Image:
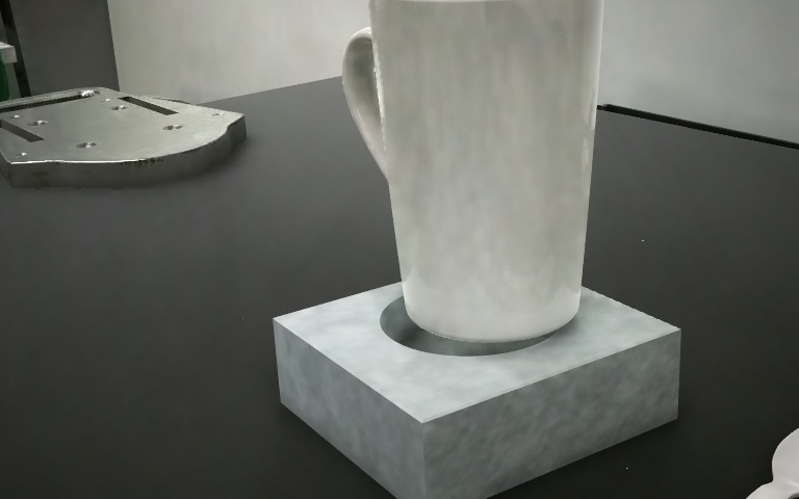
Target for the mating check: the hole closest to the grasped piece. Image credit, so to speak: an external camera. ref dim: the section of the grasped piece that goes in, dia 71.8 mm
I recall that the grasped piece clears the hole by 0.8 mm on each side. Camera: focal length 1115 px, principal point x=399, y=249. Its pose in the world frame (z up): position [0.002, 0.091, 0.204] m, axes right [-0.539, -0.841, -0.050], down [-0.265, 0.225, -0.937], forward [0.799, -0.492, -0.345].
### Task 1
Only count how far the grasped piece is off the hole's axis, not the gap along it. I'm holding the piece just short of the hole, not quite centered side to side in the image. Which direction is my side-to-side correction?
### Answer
Leftward.
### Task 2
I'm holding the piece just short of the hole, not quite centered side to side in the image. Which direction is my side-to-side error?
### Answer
Rightward.
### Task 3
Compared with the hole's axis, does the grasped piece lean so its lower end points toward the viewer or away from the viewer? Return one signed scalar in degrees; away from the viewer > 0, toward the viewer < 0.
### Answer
1
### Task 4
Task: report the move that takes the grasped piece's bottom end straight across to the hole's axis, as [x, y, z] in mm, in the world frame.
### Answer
[3.4, 7.8, 0.0]
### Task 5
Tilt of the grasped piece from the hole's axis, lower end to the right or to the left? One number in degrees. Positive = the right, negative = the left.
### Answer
0
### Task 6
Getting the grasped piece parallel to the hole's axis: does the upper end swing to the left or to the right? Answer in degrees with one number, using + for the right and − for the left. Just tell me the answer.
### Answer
0
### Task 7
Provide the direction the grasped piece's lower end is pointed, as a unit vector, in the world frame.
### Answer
[0.01, -0.01, -1.00]
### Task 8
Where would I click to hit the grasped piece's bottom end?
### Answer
x=491, y=306
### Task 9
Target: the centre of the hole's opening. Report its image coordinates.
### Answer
x=471, y=316
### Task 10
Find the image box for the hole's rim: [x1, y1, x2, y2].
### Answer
[379, 281, 563, 356]
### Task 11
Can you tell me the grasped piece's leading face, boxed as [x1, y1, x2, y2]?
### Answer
[406, 274, 578, 344]
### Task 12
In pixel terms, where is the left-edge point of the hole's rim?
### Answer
x=379, y=318
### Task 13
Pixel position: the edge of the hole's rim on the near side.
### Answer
x=471, y=356
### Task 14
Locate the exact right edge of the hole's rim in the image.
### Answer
x=563, y=314
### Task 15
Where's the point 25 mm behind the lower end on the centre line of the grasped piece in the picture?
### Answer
x=490, y=248
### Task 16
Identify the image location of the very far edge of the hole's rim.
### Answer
x=471, y=281
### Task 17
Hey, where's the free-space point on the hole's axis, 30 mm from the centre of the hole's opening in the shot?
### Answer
x=469, y=245
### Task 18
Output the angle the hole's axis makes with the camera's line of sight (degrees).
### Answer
66
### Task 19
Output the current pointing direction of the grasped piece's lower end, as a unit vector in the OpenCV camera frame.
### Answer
[0.05, 0.93, 0.36]
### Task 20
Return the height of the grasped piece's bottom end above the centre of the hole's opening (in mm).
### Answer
3.1
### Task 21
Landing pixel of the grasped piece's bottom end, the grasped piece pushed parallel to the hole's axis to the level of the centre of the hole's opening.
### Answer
x=492, y=313
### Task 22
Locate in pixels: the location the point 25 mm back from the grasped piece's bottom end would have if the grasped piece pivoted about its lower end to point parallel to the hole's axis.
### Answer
x=490, y=247
